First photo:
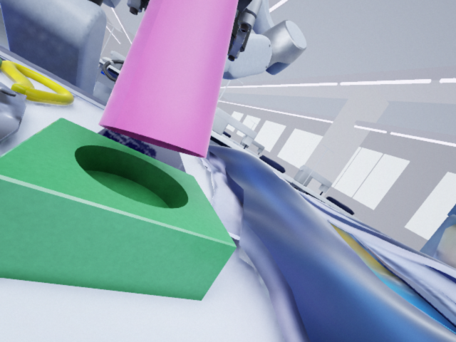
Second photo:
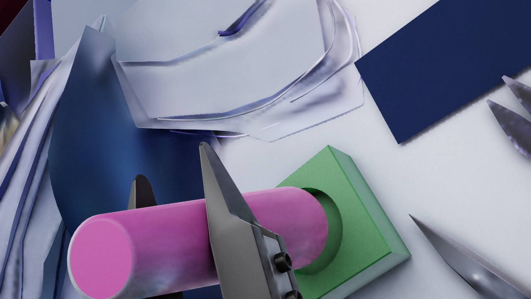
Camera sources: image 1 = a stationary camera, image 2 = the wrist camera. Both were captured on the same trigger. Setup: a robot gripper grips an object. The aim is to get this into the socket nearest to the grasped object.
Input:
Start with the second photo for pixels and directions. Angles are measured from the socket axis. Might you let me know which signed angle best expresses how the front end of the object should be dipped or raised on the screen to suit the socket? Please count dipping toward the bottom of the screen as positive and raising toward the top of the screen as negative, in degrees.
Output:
+6°
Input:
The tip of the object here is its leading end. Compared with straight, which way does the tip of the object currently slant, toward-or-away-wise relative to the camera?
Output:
Away from the camera
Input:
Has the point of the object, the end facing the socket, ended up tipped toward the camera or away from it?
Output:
Away from it
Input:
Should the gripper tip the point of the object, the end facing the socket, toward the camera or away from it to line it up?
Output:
Toward the camera
